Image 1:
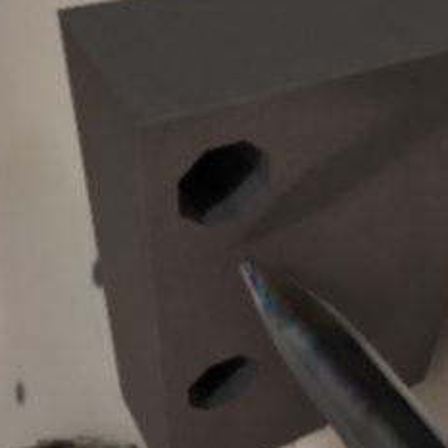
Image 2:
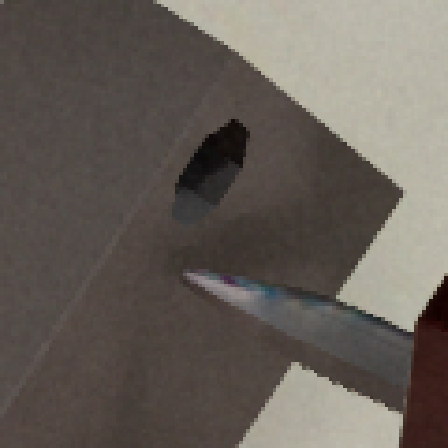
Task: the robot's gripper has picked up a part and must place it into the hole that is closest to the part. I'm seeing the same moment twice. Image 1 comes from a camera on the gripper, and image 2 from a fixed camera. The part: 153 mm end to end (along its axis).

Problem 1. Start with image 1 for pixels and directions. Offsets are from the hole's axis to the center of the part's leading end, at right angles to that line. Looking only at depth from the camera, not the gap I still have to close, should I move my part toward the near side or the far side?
Toward the near side.
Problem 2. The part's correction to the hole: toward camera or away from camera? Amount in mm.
Toward camera, 8.9 mm.
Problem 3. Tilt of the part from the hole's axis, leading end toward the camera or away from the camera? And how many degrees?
7 deg away
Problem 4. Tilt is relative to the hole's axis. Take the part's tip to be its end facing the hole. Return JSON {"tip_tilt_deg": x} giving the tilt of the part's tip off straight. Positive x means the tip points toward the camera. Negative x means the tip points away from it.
{"tip_tilt_deg": -7}
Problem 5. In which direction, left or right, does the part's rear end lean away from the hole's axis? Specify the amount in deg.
4 deg right
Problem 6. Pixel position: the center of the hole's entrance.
[225, 185]
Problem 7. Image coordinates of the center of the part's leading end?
[244, 259]
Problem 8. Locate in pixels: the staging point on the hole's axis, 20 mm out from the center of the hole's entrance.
[318, 310]
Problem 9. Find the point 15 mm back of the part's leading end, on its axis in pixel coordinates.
[311, 336]
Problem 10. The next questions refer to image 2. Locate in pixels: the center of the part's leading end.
[183, 274]
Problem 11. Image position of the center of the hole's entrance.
[210, 173]
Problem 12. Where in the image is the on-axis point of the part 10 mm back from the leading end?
[273, 314]
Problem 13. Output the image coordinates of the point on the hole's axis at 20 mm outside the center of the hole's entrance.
[376, 279]
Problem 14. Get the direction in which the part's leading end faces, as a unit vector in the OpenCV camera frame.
[-0.82, -0.39, 0.42]
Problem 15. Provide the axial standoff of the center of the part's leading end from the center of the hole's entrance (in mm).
2.9
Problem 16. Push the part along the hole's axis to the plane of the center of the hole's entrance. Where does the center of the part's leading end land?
[159, 259]
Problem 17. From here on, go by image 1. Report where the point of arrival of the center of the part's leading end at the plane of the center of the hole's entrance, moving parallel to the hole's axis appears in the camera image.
[233, 243]
